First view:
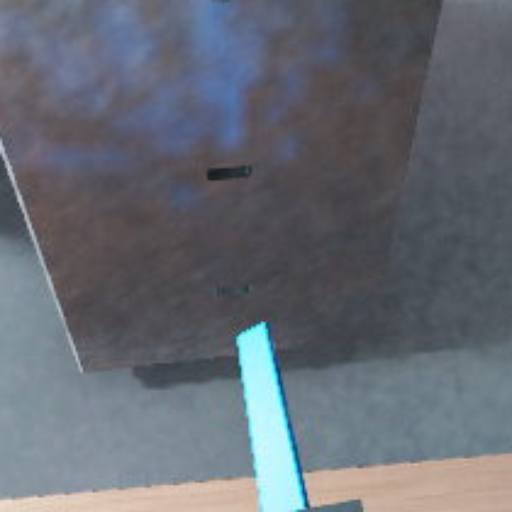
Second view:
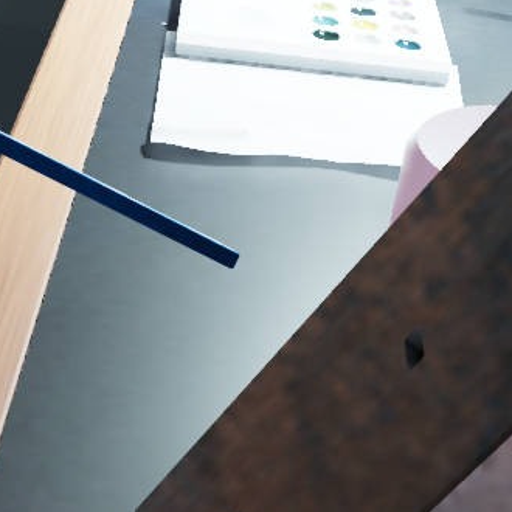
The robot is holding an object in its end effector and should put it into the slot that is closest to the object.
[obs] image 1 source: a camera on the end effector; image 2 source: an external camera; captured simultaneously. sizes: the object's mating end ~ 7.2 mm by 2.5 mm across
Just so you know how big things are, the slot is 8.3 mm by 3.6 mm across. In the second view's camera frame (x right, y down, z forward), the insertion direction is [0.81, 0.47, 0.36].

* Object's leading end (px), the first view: (253,327)
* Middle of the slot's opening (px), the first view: (229,173)
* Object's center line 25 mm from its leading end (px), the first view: (276,461)
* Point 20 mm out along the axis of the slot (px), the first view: (244,269)
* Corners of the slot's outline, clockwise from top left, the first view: (206,169), (251,165), (251,176), (207,181)
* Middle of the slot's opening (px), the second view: (414,348)
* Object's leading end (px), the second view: (232,259)
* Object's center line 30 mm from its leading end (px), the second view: (35,160)
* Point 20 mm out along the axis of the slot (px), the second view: (304,276)
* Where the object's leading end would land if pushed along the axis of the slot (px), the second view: (397,365)
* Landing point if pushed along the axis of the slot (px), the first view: (230,185)
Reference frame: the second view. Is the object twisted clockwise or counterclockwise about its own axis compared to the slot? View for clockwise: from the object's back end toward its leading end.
Counterclockwise
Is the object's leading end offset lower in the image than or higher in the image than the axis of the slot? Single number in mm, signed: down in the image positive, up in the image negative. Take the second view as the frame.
3.4
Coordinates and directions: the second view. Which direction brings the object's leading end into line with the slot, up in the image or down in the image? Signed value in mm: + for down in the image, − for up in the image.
-3.4
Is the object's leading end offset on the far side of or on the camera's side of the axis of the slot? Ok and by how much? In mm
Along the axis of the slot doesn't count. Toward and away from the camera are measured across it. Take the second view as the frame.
Far side, 1.5 mm
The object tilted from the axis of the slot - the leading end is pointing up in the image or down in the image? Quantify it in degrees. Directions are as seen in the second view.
Up, 6°
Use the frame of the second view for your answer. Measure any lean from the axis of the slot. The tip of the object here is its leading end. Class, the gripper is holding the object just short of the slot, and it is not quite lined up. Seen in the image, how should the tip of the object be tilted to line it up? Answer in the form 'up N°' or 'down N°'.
down 6°
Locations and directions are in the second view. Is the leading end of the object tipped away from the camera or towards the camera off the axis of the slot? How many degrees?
Towards, 1°
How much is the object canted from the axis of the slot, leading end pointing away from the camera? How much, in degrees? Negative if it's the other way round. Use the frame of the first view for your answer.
-6
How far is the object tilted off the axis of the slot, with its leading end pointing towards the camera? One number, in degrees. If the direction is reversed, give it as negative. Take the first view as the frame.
6
